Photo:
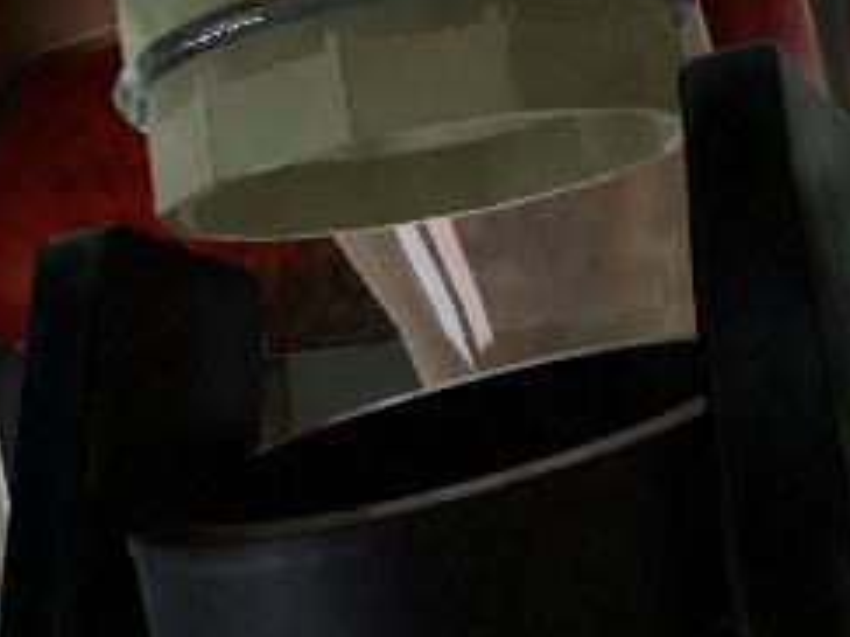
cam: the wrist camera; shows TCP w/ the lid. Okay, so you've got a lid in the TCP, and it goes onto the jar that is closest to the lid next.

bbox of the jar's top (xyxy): [160, 107, 692, 241]
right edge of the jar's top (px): (694, 134)
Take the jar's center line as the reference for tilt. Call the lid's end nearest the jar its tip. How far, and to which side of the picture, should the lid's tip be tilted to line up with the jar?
4° to the right
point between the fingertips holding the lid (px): (437, 147)
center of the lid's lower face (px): (472, 420)
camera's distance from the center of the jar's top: 12.3 cm
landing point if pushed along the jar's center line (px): (431, 167)
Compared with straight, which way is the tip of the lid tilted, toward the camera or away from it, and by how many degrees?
Toward the camera, 10°
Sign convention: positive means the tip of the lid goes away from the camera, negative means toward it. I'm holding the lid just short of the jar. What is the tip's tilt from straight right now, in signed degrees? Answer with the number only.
-10
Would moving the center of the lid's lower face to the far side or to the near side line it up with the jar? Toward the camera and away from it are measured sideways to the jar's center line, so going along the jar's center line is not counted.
far side
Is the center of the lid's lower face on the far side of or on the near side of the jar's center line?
near side
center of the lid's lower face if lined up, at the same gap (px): (472, 422)
